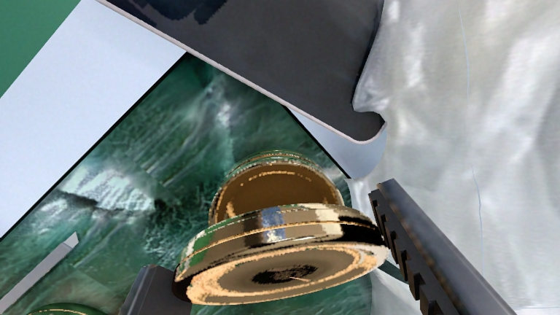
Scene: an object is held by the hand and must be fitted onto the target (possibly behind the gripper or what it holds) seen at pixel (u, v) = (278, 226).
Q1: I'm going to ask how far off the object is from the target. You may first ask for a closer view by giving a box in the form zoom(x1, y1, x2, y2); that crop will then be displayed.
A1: zoom(140, 25, 430, 315)
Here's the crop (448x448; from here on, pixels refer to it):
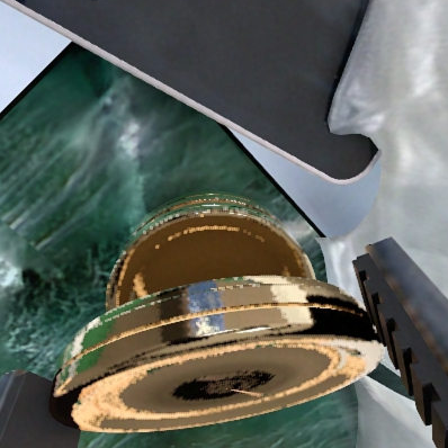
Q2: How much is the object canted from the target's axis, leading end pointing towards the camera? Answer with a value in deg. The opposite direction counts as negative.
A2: 29
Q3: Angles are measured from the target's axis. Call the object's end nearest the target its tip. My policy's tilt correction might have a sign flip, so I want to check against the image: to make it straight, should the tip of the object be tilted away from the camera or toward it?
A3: The tip should be tilted away from the camera.
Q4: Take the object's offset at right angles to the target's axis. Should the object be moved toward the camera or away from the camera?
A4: away from the camera
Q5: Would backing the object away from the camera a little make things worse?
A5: No
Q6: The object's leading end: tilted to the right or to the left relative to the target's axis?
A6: Left
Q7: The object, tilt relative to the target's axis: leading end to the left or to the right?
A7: Left
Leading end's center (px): (218, 348)
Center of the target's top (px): (214, 311)
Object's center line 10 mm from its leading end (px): (225, 393)
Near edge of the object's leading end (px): (219, 277)
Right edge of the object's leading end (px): (351, 326)
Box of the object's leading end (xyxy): [66, 274, 357, 388]
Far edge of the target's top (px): (221, 392)
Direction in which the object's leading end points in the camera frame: [-0.15, -0.72, 0.68]
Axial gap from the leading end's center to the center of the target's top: 24.9 mm
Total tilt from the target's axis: 29°
